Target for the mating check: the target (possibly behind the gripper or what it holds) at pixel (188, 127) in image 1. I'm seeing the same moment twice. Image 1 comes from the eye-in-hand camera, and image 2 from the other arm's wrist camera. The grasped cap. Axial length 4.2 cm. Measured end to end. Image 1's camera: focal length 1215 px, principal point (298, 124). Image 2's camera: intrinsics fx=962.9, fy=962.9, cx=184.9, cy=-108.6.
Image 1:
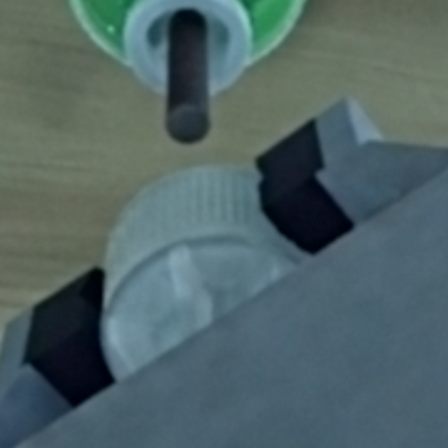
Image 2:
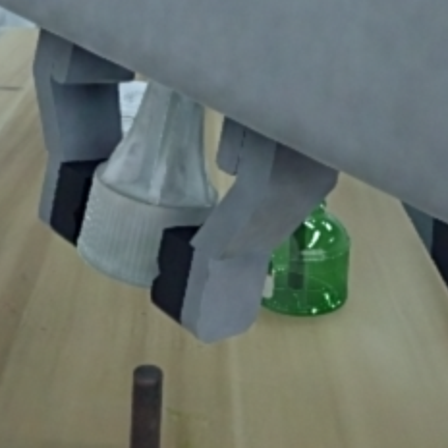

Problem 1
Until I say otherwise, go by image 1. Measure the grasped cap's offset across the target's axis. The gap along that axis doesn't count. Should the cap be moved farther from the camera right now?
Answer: No
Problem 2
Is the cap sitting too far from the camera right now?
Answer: Yes
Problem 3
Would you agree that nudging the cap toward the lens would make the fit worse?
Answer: No
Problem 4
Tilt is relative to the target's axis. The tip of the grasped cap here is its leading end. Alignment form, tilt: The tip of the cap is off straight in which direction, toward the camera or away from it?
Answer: The tip is off straight by 9.0° away from the camera.
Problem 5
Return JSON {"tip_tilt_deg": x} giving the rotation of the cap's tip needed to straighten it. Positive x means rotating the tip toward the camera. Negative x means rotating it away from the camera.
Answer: {"tip_tilt_deg": 9.0}
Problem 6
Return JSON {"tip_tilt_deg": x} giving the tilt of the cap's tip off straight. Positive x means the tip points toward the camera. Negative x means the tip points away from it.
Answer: {"tip_tilt_deg": -9.0}
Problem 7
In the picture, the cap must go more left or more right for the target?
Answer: More left
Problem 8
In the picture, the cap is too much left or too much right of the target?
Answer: Too much right
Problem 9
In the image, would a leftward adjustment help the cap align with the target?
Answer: Yes
